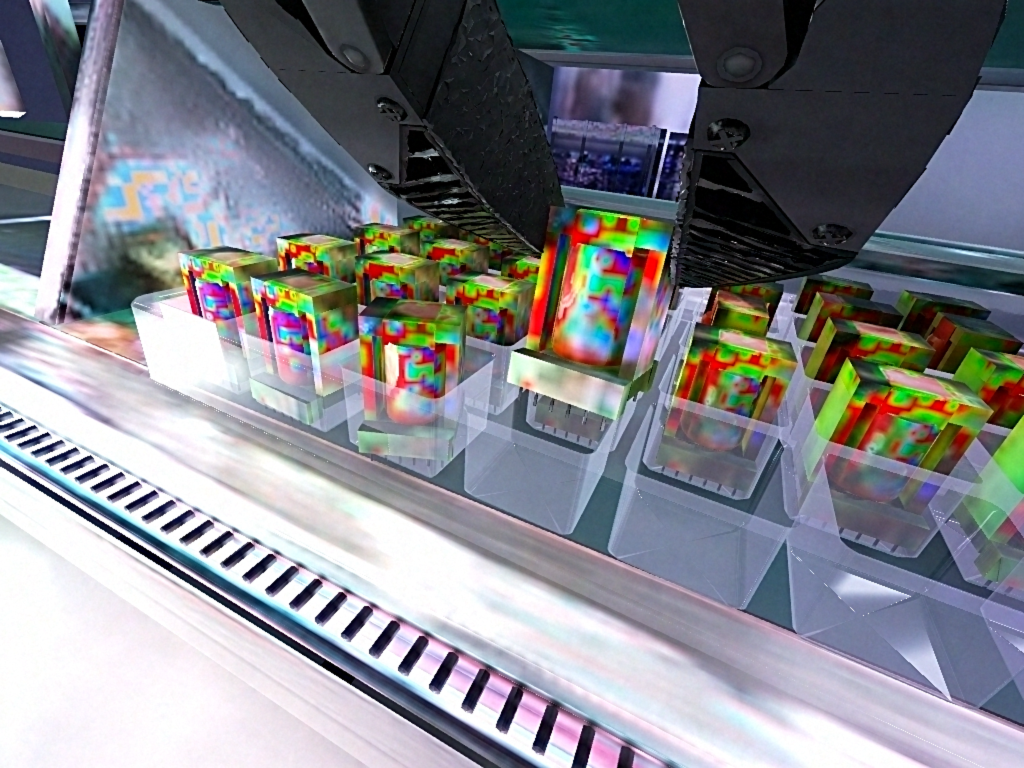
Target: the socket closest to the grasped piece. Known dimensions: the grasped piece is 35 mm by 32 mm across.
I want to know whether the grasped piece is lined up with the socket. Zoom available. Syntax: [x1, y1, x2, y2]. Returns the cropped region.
[370, 130, 820, 580]
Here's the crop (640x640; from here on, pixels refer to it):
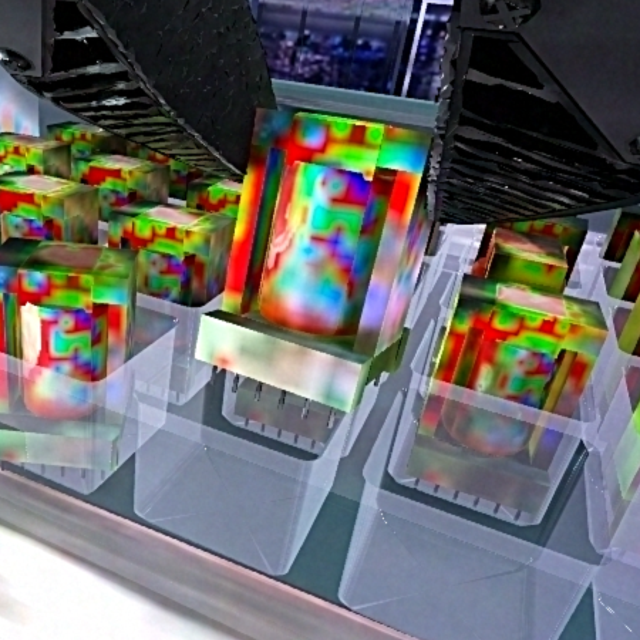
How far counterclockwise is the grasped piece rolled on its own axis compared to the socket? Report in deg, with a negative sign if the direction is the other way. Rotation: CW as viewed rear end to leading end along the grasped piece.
-5.6
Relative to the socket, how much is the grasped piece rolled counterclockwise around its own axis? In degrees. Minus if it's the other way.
-5.6
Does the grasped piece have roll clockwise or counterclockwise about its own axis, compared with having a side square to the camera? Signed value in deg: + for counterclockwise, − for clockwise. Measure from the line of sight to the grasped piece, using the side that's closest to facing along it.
-18.4
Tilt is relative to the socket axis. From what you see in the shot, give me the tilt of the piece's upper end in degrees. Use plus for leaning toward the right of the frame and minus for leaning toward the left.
1.9°
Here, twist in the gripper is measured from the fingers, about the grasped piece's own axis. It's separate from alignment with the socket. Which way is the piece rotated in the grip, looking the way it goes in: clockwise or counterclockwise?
clockwise
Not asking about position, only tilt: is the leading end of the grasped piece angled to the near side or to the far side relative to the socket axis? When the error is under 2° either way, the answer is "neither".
near side
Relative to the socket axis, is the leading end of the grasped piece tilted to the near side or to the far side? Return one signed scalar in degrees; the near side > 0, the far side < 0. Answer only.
8.8
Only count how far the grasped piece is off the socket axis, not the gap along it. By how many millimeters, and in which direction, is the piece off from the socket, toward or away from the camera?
3.3 mm toward the camera
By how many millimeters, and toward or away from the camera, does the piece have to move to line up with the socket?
3.3 mm away from the camera.
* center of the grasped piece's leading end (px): [297, 384]
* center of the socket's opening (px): [255, 385]
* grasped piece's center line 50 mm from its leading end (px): [353, 136]
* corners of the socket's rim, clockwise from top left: [127, 397], [212, 328], [367, 374], [315, 464]
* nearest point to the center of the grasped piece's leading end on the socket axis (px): [257, 370]
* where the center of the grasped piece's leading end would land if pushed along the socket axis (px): [295, 400]
